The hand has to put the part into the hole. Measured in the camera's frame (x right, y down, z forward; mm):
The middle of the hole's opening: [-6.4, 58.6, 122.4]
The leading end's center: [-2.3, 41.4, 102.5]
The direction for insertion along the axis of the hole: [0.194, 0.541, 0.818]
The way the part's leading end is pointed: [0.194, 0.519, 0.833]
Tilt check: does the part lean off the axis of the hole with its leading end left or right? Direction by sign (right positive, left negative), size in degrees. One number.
0

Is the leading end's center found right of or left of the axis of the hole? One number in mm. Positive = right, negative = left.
9.1

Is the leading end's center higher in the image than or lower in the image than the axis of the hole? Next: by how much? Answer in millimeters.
3.4 mm higher

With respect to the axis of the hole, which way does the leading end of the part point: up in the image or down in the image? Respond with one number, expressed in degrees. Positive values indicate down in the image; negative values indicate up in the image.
-2
